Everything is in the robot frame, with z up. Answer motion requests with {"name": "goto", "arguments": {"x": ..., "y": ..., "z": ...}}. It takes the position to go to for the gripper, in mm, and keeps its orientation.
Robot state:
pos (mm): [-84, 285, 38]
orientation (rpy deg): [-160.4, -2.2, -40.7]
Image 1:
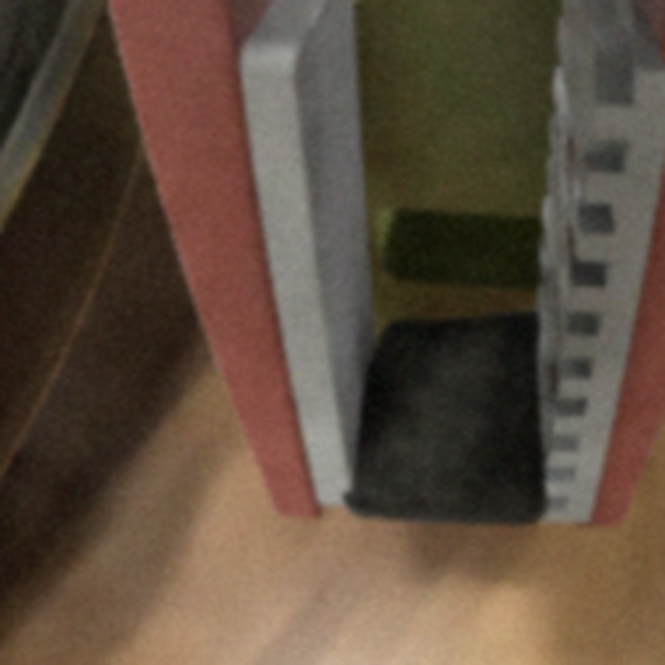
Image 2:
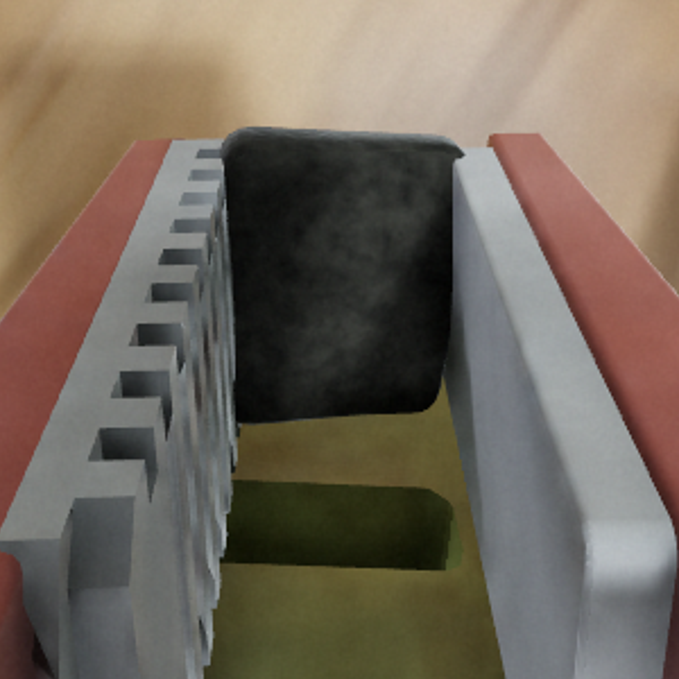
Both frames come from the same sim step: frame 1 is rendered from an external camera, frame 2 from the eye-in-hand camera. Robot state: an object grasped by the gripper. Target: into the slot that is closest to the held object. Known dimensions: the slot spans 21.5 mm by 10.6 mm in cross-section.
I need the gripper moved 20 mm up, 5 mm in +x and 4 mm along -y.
{"name": "goto", "arguments": {"x": -79, "y": 281, "z": 58}}
